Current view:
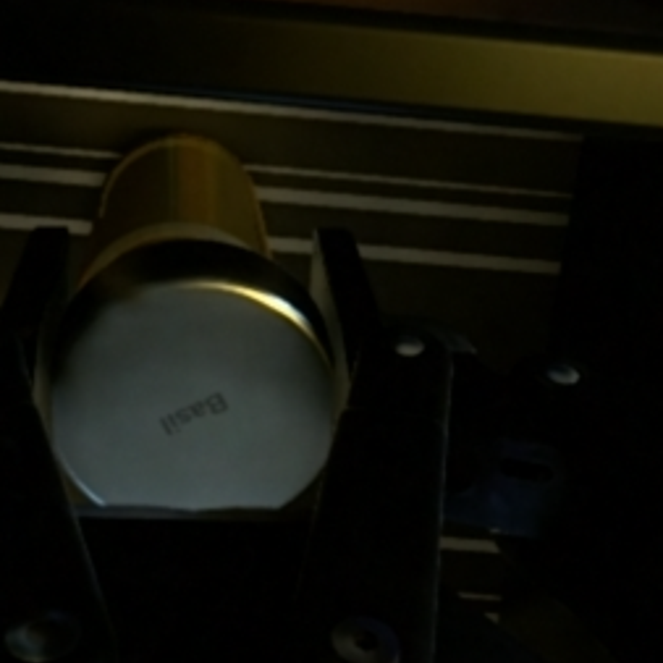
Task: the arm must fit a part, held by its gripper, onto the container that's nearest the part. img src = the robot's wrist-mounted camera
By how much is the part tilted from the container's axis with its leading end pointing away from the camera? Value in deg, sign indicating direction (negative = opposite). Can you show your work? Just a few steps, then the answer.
Leading end at [192, 362]
10 mm back along its center line: [193, 400]
If it were straight, that would be at [193, 394]
The difference has a component of 6.1 px further from the camera
At about 6.11 px/mm, that's 6.1 / 6.11 = 1.0 mm
Its back end leans asin(1.0 / 10) = 6° that way, so its leading end points nearer to the camera
Final answer: -6
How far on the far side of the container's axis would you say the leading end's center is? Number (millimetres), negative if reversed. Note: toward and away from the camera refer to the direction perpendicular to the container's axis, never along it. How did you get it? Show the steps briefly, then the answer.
Leading end at [192, 362], container at [177, 327]
Gap along the axis ≈ 42.0 mm
Pushed straight on, it lands at [189, 263]
Its miss has a component of 63.8 px nearer to the camera
Scale that way ≈ 4.67 px/mm
Offset = 63.8 / 4.67 = 13.7 mm
Final answer: -13.7
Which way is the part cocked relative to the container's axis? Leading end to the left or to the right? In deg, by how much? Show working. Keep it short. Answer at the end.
Leading end at [192, 362]
10 mm back along its center line: [193, 400]
If it were straight, that would be at [193, 394]
The difference has a component of 0.2 px to the right
At about 6.66 px/mm, that's 0.2 / 6.66 = 0.0 mm
Its back end leans asin(0.0 / 10) = 0° that way
Final answer: 0°
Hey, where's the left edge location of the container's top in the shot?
[72, 329]
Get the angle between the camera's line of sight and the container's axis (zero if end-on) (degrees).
25°
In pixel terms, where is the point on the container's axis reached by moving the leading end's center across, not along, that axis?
[177, 441]
